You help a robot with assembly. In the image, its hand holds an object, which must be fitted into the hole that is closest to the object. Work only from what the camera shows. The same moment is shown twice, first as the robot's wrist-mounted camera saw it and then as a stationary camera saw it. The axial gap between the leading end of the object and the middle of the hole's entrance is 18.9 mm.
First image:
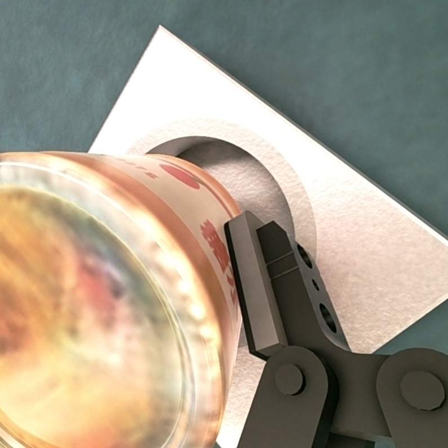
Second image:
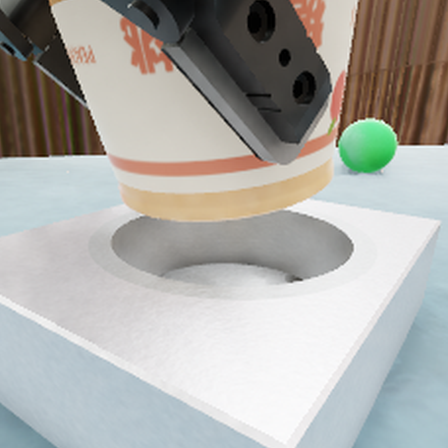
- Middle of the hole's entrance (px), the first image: (190, 237)
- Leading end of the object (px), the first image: (157, 249)
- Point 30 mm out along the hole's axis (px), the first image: (154, 250)
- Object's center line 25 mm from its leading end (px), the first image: (126, 273)
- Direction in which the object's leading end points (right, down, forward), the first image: [0.42, -0.26, 0.87]
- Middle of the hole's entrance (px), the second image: (231, 234)
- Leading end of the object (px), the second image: (225, 179)
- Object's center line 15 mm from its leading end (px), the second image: (220, 136)
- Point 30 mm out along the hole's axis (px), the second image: (234, 148)
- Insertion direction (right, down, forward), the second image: [-0.02, 0.92, 0.38]
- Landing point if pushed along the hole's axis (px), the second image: (224, 229)
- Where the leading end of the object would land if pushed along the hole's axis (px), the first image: (179, 241)
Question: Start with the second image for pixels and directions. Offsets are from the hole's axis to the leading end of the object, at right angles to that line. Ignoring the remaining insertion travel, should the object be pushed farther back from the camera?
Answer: No.
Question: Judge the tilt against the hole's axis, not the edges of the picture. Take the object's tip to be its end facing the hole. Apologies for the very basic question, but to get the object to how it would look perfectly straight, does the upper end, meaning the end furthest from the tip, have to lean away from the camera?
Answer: Yes
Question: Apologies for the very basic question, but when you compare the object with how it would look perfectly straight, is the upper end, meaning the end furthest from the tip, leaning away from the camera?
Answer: No
